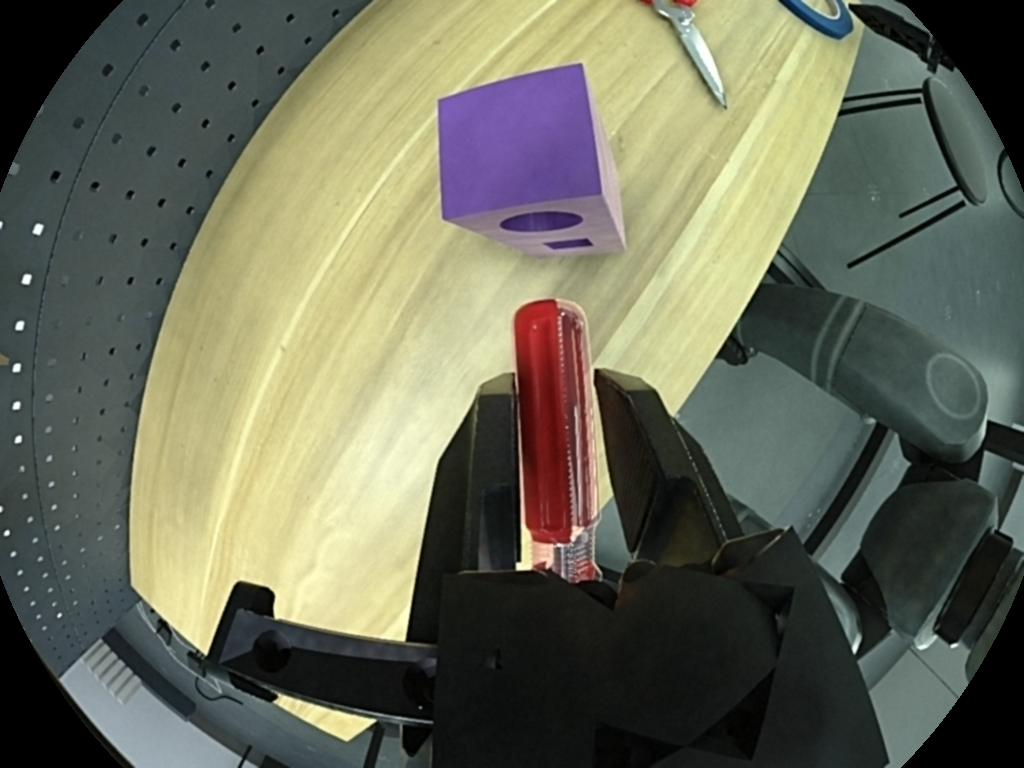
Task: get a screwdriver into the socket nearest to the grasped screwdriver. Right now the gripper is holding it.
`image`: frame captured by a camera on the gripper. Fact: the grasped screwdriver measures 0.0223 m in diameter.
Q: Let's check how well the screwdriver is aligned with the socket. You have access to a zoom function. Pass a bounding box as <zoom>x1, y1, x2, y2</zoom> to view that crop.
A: <zoom>250, 120, 780, 650</zoom>
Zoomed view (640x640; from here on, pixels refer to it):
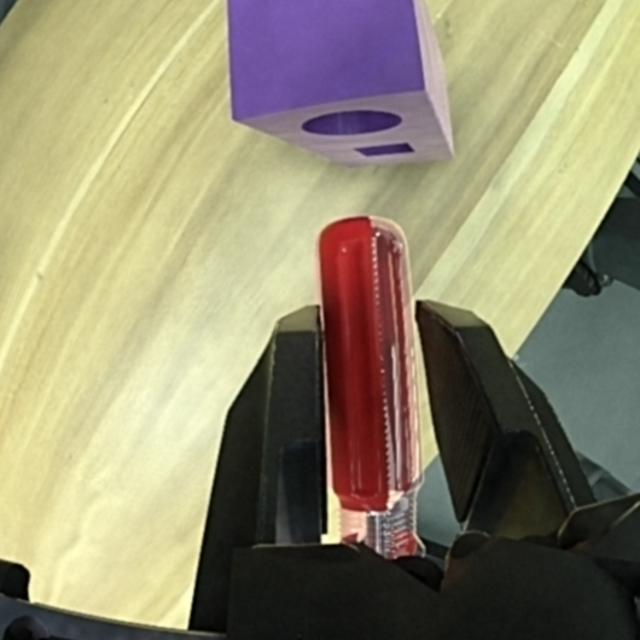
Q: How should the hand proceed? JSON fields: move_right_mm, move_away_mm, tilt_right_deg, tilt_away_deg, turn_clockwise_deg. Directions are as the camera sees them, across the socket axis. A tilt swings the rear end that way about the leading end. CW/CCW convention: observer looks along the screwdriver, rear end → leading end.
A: {"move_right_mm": 0.3, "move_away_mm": -1.6, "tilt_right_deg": -1, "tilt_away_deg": 17, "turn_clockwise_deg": 0}
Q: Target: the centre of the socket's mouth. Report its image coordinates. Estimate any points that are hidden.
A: (351, 124)
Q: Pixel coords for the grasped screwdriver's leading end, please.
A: (358, 224)
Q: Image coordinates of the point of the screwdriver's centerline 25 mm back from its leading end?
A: (366, 327)
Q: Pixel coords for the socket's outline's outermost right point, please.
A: (402, 121)
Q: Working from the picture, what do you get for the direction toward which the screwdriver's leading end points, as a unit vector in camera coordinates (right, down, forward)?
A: [-0.06, -0.99, 0.12]
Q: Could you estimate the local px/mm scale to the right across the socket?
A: 4.2
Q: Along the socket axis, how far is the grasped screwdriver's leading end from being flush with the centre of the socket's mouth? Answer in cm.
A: 2.47 cm
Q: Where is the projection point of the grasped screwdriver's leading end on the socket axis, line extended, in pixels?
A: (359, 224)
